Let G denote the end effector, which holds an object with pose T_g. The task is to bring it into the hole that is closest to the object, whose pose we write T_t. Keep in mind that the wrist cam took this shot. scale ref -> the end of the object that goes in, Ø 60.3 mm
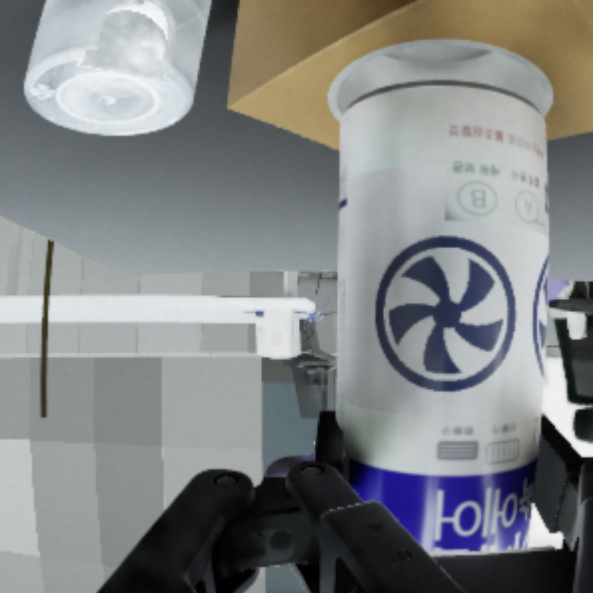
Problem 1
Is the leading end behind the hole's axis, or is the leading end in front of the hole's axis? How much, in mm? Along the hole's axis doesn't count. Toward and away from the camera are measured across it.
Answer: 1.1 mm in front
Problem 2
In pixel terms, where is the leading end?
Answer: (442, 117)
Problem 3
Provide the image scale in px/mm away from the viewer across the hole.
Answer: 1.6
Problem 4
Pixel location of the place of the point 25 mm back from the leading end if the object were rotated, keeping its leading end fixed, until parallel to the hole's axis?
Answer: (446, 194)
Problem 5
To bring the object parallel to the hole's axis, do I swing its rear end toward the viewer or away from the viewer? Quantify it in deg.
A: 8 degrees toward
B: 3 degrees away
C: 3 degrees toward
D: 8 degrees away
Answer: A
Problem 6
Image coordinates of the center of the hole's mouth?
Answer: (440, 103)
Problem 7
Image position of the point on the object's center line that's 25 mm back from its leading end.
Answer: (443, 197)
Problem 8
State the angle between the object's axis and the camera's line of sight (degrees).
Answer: 70
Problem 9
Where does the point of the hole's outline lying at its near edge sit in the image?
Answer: (436, 44)
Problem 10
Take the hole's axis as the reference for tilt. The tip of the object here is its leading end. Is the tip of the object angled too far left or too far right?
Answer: Too far right
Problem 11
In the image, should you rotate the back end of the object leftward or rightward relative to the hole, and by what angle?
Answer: Rightward, 2°
